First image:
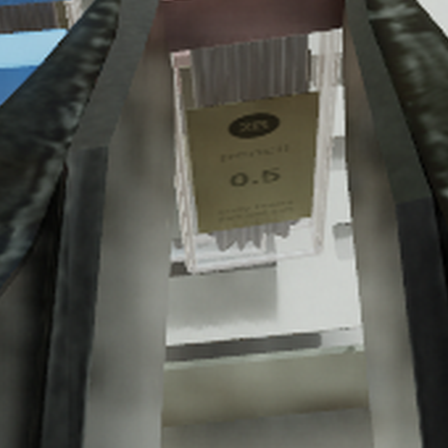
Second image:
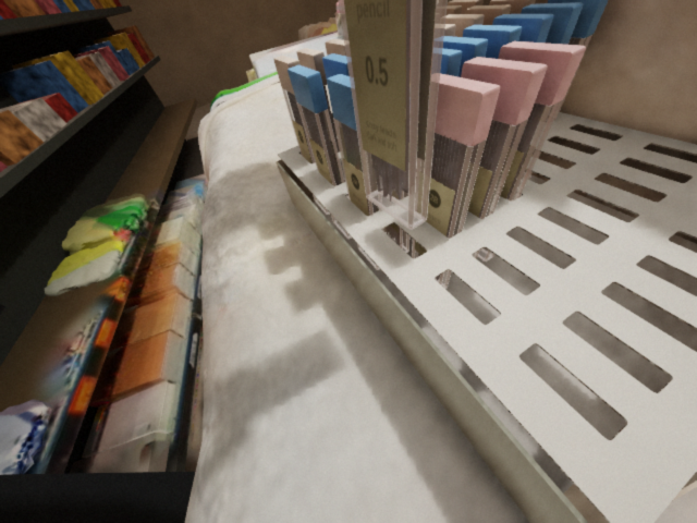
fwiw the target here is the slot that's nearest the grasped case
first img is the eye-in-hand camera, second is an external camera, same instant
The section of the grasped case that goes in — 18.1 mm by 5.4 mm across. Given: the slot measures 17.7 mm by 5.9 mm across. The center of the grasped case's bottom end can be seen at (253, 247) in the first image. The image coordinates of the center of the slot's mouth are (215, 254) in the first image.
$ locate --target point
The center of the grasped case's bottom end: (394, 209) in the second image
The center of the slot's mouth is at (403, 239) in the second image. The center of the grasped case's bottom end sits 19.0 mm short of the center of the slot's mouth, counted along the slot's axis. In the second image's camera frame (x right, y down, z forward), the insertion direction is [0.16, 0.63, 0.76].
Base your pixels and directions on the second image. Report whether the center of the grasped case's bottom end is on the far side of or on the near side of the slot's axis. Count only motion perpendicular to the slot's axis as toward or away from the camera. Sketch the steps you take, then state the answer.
The second image: leading end at (394, 209), slot at (403, 239)
The first image: leading end at (253, 247), slot at (215, 254)
Let g be the gap along the axis, d the offset away from the second image's camera, and s the offset to the right in the second image
s ≈ -2.5 mm
In the second image it looks 7.6 mm out along the axis: 0.7 g + 0.72 d + 0.02 s = 7.6
In the first image it looks 5.0 mm across the axis (right is positive): -0.83 d + 0.56 s = 5.0
Solving: g = 18.9 mm, d = -7.7 mm
So: Near side
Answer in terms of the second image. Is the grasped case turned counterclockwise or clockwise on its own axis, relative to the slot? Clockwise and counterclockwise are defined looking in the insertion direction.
Counterclockwise
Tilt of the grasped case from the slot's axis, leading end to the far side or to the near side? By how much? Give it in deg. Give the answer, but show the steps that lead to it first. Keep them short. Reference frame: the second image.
If it were straight, the grasped case would be seen about 51° from end-on
It's seen about 52° from end-on
Its tail end leans 52 - 51 = 1° to the far side, so its leading end points to the near side
So: Near side, 1 degree
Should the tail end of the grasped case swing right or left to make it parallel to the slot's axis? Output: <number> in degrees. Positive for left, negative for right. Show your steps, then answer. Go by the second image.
Leading end at (394, 209)
30 mm back along its center line: (388, 61)
If it were straight, that would be at (390, 61)
The difference has a component of 2.1 px left
At about 6.34 px/mm, that's 2.1 / 6.34 = 0.3 mm
Its tail end leans asin(0.3 / 30) = 1° that way, so its leading end points right
So: -1
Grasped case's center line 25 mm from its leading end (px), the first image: (251, 172)
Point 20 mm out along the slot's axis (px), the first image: (213, 201)
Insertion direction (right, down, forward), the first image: [0.00, 0.50, 0.87]
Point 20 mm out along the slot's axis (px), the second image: (403, 187)
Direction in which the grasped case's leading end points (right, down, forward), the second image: [0.17, 0.64, 0.75]
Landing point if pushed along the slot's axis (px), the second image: (395, 257)
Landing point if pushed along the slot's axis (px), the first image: (252, 295)
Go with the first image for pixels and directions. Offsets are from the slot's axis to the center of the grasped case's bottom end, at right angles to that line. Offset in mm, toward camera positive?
6.3 mm
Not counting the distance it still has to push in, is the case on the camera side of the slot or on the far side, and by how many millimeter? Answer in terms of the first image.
On the camera side, 6.3 mm.
